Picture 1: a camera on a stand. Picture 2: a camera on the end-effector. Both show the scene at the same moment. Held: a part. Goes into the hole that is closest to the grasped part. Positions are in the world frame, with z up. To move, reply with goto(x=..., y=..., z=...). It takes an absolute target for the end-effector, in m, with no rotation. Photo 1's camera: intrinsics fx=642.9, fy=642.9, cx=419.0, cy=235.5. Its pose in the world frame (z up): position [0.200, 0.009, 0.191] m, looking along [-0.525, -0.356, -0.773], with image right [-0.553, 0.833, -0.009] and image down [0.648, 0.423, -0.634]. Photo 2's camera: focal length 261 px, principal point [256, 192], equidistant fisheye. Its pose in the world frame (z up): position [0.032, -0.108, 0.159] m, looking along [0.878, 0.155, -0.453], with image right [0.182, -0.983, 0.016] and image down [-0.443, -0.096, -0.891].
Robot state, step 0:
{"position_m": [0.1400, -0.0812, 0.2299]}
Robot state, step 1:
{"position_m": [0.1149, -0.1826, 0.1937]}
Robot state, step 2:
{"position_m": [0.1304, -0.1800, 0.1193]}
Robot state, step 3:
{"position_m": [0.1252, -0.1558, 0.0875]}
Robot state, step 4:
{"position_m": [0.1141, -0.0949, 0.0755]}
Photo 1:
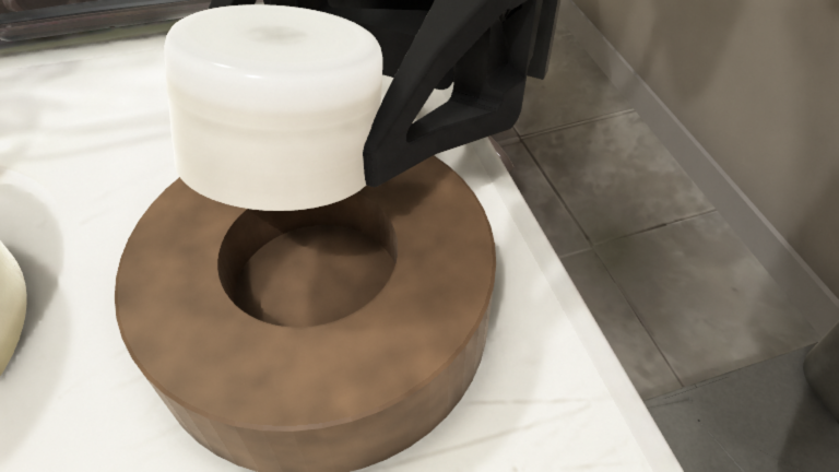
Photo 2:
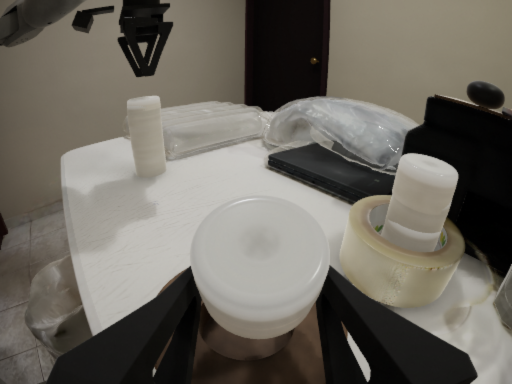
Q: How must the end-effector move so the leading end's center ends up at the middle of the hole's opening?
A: goto(x=0.1168, y=-0.0881, z=0.0422)
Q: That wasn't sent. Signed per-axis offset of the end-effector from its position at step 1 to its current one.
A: [-0.0008, 0.0877, -0.1182]
